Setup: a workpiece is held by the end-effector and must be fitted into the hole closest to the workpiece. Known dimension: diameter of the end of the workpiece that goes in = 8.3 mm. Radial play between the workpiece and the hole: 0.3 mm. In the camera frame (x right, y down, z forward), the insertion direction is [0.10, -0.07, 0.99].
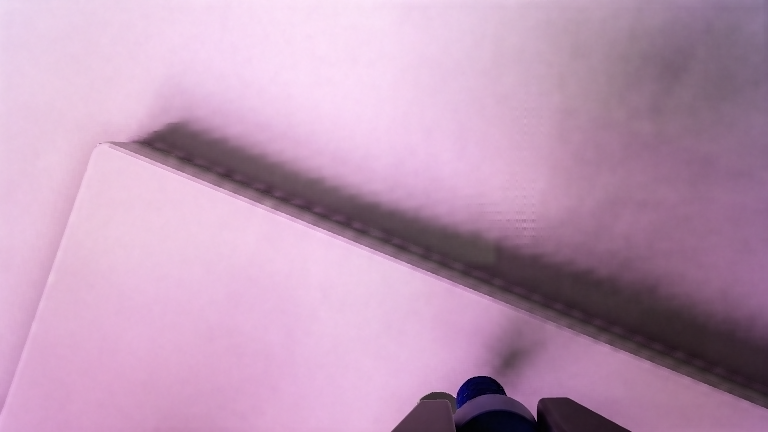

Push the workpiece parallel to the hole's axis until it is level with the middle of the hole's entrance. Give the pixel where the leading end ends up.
(480, 388)
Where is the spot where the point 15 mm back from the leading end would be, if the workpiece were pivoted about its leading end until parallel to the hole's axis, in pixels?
(483, 430)
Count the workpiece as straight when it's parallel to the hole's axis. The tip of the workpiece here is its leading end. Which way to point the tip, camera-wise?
Toward the camera.
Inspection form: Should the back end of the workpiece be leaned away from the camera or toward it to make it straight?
The back end should be leaned 2° away from the camera.
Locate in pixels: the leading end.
(481, 399)
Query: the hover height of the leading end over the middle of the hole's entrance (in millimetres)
6.7 mm
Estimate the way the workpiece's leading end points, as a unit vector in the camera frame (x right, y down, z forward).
[0.05, -0.03, 1.00]
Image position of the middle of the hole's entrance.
(439, 417)
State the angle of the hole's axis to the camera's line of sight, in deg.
18°
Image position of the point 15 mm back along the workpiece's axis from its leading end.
(488, 426)
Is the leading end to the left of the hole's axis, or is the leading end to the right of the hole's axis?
right
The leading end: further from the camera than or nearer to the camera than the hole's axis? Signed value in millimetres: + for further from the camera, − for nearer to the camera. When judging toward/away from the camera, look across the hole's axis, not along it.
-5.6
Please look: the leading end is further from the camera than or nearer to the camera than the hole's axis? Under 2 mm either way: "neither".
nearer
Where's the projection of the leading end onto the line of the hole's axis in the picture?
(437, 430)
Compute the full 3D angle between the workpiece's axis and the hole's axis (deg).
4°
